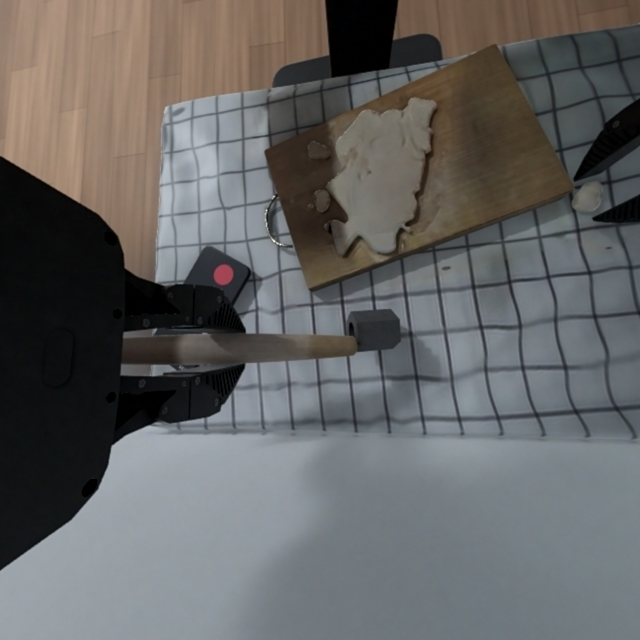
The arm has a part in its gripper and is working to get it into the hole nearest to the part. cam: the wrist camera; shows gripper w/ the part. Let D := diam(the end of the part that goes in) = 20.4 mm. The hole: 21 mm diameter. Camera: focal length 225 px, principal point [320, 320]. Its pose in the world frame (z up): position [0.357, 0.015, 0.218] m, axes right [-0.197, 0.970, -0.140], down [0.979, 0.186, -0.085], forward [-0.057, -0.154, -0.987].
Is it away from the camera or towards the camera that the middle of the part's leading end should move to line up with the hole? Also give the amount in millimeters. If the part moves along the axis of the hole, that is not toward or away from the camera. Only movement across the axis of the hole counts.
Hard to tell from this view: probably between 4.0 mm away and 20.0 mm away. A closer look or another angle would help.
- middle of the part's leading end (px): [355, 345]
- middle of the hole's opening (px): [351, 332]
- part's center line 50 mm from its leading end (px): [302, 346]

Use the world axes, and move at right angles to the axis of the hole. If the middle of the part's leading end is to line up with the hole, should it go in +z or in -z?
-z

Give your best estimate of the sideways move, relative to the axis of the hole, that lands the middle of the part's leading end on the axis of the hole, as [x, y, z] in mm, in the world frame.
[-12.0, -7.6, -14.0]
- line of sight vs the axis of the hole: 74 degrees

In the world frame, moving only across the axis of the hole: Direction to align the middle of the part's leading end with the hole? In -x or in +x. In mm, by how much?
-x, 12.0 mm
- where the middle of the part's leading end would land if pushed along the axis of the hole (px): [357, 345]

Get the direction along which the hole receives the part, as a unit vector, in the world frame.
[-0.27, 0.92, -0.27]

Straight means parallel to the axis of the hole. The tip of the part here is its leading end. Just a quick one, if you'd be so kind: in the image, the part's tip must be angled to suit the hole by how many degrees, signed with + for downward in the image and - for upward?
-4°

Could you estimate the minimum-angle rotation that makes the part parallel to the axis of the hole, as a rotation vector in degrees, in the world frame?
[1, 1, 4]
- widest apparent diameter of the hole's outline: 21 px
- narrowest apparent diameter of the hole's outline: 6 px
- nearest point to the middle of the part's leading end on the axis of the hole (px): [350, 332]
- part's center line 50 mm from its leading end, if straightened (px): [302, 350]
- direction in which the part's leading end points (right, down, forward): [0.99, 0.00, 0.15]
